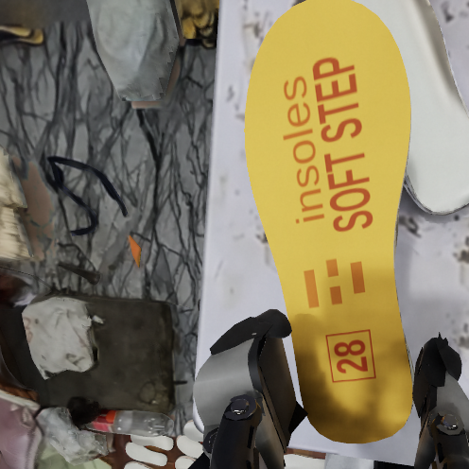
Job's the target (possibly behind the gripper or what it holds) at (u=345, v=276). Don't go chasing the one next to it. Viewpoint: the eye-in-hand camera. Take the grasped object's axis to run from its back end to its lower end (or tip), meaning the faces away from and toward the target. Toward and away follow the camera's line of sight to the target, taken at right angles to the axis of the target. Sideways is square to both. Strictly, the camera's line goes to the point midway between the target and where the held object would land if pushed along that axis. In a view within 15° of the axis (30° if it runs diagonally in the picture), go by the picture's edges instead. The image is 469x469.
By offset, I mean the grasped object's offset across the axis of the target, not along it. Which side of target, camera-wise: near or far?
Far.
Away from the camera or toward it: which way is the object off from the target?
away
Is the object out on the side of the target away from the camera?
Yes
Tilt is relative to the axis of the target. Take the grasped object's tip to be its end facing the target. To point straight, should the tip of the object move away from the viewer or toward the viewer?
toward
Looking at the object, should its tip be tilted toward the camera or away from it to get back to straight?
toward
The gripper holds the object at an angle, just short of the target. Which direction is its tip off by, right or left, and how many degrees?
Right, 6 degrees
